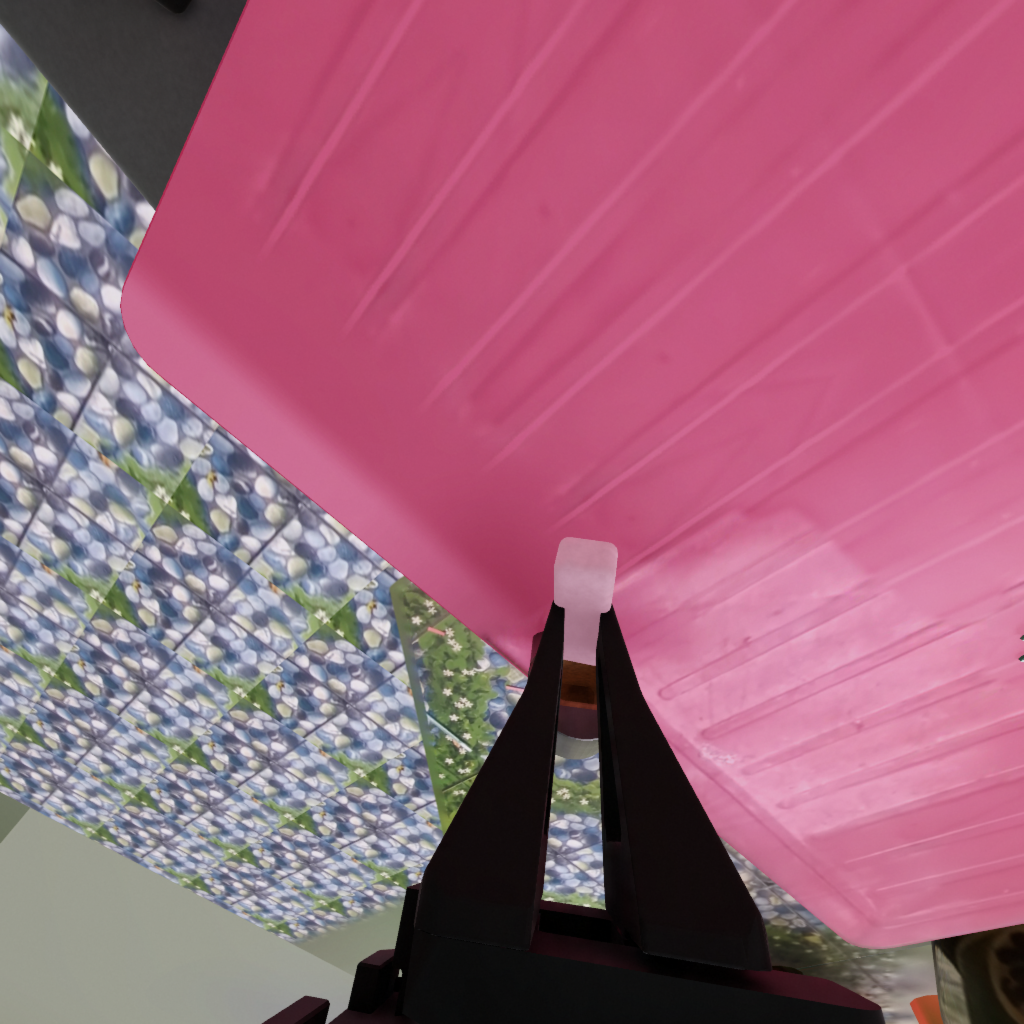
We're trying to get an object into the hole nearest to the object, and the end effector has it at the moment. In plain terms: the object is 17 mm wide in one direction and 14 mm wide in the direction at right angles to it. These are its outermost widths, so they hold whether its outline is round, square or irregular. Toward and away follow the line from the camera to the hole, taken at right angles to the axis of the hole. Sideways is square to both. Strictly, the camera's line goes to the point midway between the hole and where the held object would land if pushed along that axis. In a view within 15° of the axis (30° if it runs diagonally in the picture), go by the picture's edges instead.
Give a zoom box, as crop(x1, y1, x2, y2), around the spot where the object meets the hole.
crop(410, 520, 670, 780)
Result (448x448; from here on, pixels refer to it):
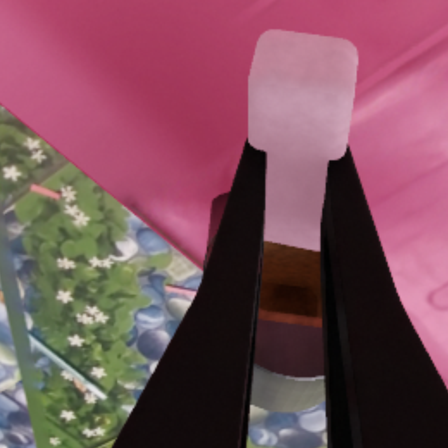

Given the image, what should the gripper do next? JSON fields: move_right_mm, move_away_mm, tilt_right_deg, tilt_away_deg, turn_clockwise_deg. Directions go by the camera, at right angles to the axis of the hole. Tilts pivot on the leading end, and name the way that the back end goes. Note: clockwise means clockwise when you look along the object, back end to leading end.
{"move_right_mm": 4.4, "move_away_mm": -3.3, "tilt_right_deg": 7, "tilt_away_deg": -6, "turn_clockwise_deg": -7}

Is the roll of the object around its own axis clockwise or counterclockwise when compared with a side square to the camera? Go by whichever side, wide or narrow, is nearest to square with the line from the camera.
clockwise

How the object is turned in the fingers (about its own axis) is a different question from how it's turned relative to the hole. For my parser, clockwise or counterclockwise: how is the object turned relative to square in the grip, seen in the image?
clockwise

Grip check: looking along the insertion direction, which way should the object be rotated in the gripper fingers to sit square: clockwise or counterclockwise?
Counterclockwise
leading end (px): x=291, y=220
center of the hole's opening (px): x=294, y=277
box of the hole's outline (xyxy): [250, 237, 337, 320]
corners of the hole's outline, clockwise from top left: x=254, y=237, x=336, y=247, x=337, y=320, x=250, y=308
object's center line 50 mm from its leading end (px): x=304, y=56
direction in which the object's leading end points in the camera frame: [0.06, 0.74, 0.67]
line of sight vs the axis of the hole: 20°
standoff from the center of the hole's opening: 21 mm
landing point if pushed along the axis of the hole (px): x=280, y=256
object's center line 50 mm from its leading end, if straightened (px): x=330, y=94
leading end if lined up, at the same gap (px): x=307, y=243
